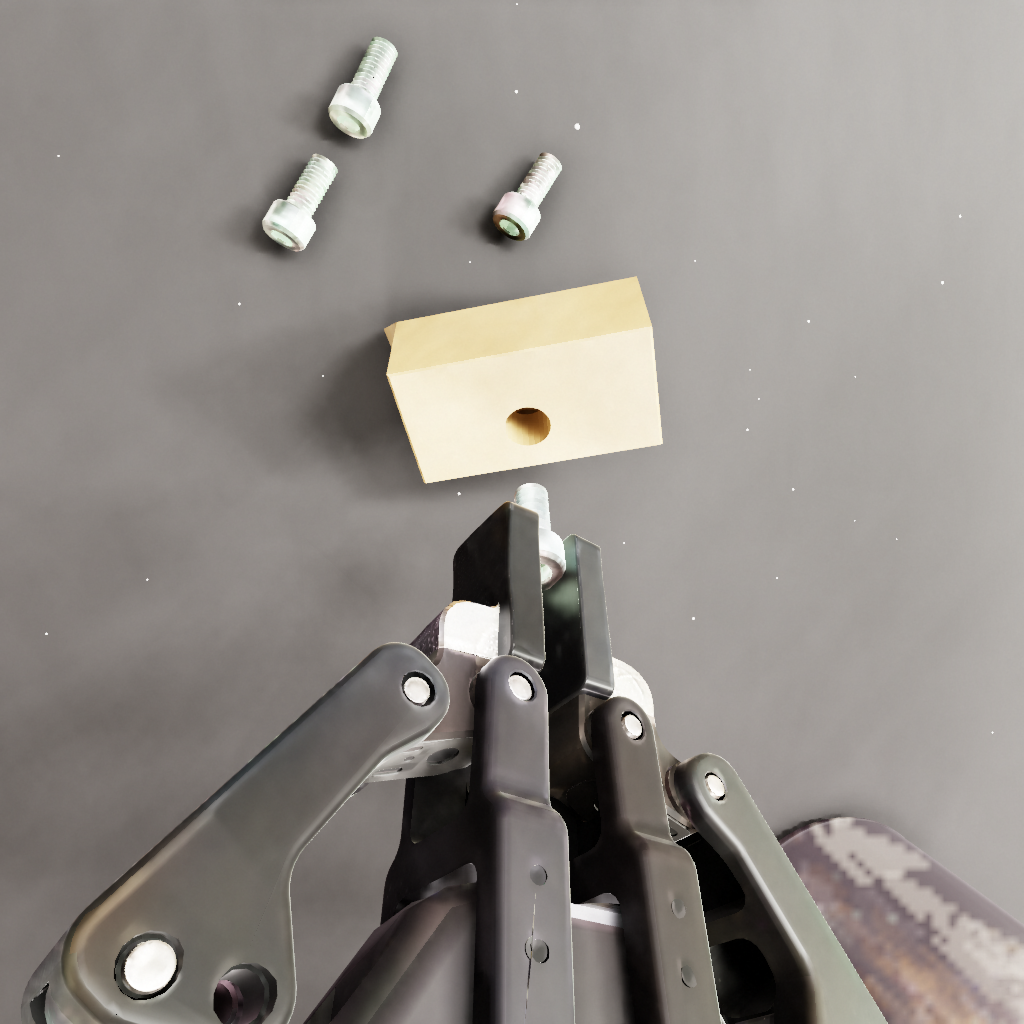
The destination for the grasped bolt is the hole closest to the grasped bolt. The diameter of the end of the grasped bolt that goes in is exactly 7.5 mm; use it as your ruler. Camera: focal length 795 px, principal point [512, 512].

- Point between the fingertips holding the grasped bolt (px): [525, 545]
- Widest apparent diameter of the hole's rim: 46 px
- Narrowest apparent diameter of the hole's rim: 38 px
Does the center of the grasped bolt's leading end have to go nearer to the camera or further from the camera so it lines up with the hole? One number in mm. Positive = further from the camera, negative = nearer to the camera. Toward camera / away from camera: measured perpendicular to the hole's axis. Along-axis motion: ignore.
-3
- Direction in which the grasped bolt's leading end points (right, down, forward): [-0.03, -0.68, 0.74]
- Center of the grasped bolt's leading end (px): [531, 495]
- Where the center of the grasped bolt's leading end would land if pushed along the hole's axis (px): [528, 438]
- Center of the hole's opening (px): [527, 426]
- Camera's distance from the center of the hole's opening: 19.4 cm
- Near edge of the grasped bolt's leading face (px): [530, 482]
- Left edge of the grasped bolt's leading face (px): [514, 496]
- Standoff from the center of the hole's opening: 22 mm
